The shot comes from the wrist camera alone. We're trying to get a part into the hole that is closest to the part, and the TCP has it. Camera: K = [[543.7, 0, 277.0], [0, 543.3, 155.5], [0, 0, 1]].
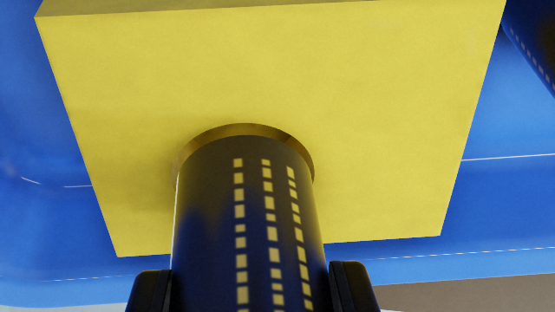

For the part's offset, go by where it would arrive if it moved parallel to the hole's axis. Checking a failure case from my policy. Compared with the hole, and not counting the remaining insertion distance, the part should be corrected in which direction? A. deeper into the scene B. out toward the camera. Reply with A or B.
A
